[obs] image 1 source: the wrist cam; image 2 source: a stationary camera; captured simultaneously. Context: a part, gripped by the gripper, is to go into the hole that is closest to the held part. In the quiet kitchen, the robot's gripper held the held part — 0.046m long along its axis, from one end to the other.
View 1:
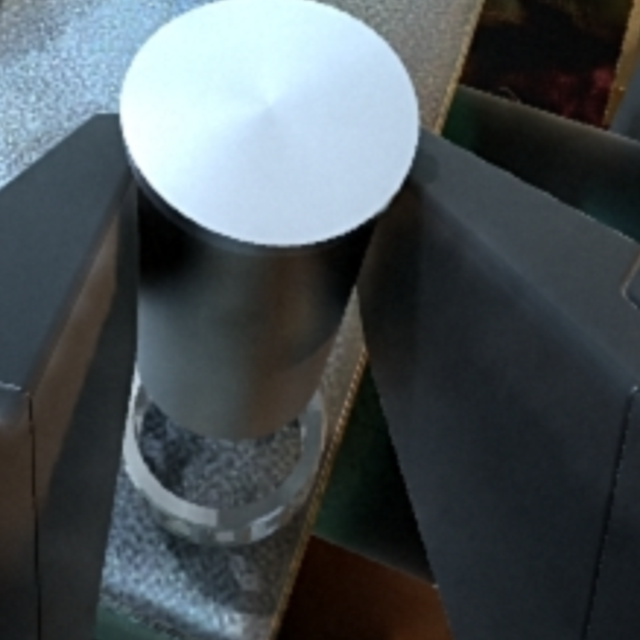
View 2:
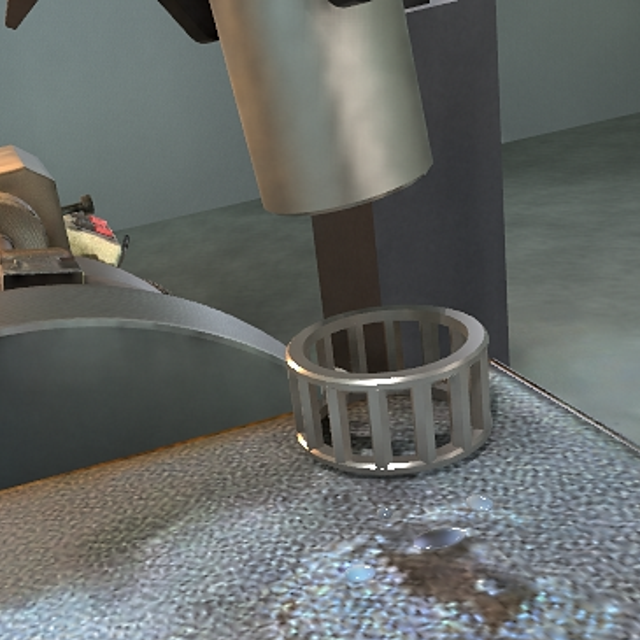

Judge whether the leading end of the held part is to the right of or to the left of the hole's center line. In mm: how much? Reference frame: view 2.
left, 2.5 mm

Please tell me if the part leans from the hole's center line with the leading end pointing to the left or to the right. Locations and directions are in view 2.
right

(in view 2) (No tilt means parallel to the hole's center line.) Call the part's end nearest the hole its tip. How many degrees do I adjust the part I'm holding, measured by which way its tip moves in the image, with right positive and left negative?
-6°

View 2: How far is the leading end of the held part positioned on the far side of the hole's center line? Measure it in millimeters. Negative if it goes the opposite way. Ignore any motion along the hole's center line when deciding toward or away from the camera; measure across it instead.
-0.8
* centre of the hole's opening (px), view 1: [219, 416]
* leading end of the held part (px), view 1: [229, 346]
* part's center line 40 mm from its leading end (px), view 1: [262, 147]
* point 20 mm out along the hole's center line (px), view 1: [218, 369]
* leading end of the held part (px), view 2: [346, 187]
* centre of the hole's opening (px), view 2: [382, 339]
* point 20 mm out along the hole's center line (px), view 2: [367, 185]
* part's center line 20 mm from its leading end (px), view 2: [307, 15]
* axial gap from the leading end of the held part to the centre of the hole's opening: 20.3 mm
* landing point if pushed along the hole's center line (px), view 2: [363, 344]
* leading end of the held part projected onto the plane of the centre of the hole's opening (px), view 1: [229, 396]
